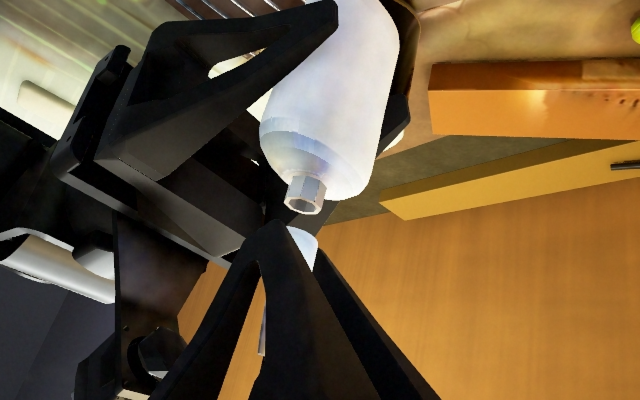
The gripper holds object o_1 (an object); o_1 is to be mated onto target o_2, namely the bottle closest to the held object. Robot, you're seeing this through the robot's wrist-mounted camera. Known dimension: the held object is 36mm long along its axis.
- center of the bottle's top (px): [302, 206]
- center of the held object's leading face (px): [292, 239]
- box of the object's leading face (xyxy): [266, 225, 318, 252]
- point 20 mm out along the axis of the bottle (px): [284, 264]
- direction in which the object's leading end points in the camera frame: [0.20, -0.82, 0.53]
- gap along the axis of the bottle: 12 mm
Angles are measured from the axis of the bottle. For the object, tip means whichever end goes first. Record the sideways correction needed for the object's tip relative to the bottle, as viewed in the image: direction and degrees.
Right, 2°
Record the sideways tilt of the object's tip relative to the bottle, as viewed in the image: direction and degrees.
Left, 2°
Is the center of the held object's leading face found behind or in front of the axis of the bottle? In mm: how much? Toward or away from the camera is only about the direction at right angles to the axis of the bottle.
1 mm behind
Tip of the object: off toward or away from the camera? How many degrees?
Away, 7°
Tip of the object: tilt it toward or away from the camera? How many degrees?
Toward, 7°
